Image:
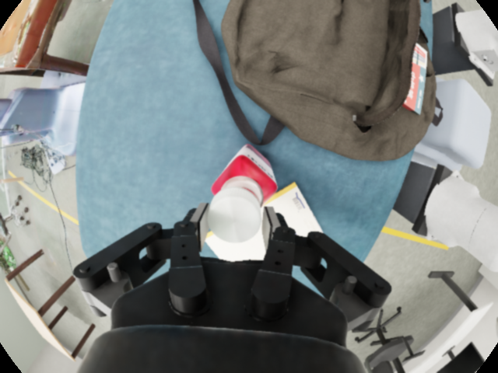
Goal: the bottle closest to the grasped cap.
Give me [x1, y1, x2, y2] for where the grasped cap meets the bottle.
[180, 150, 280, 250]
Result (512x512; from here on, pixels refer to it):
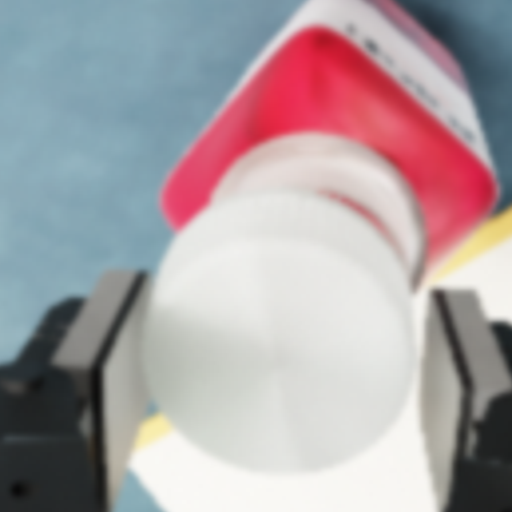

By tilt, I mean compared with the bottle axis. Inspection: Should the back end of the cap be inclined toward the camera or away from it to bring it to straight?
The back end should be inclined 4° toward the camera.

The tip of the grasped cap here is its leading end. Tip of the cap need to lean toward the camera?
No

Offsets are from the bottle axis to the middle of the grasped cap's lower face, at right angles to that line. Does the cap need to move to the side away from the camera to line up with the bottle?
No

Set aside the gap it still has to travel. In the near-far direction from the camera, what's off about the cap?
It's too far from the camera.

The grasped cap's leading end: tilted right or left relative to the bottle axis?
Left

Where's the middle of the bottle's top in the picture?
[305, 285]

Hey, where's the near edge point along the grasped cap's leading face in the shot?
[311, 188]

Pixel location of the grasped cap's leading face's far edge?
[260, 412]

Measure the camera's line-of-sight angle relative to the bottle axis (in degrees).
23°

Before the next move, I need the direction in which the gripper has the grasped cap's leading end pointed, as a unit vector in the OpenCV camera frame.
[-0.02, -0.36, 0.93]

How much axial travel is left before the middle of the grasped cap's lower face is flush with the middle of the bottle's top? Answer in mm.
4.8 mm

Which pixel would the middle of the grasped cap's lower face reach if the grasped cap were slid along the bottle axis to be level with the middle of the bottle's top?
[287, 295]

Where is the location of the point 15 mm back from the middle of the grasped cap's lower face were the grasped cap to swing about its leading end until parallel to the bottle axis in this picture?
[274, 348]

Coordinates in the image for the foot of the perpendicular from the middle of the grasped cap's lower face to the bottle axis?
[303, 297]
